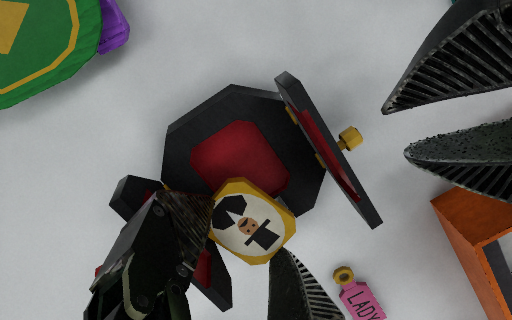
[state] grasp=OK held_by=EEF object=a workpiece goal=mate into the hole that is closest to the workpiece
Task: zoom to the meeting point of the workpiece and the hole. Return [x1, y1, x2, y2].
[110, 50, 380, 320]
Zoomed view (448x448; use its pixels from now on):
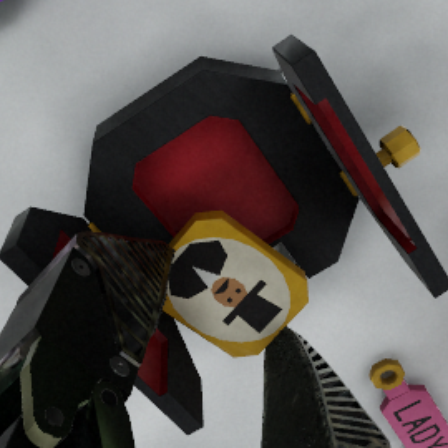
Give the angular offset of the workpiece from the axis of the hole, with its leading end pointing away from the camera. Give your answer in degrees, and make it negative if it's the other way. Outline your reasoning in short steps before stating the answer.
If it were straight, the workpiece would be seen about 37° from end-on
It's seen about 29° from end-on
Its back end leans 37 - 29 = 8° closer to the camera, so its leading end points farther from the camera
=> +8
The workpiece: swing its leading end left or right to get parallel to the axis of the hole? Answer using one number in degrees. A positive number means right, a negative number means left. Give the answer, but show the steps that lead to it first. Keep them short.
Leading end at (227, 281)
10 mm back along its center line: (228, 296)
If it were straight, that would be at (230, 299)
The difference has a component of 1.1 px left
At about 3.11 px/mm, that's 1.1 / 3.11 = 0.4 mm
Its back end leans asin(0.4 / 10) = 2° that way, so its leading end points right
=> -2
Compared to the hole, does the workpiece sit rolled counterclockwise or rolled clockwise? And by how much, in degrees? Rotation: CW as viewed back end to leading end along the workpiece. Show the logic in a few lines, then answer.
Across its leading end, its midline runs from (170, 241) to (280, 318)
Matched to the hole, that would run from (186, 227) to (265, 330)
So it's rolled about 17° counterclockwise
=> counterclockwise, 17°
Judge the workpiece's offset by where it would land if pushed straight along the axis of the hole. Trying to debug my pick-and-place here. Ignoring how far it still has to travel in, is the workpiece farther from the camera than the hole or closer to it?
Farther
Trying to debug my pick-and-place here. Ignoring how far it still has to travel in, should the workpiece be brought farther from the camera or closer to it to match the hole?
Closer
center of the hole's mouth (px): (218, 199)
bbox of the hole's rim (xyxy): [132, 118, 298, 269]
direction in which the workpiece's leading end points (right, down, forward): [-0.07, -0.34, 0.94]
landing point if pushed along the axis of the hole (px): (226, 273)
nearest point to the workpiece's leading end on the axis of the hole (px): (219, 205)
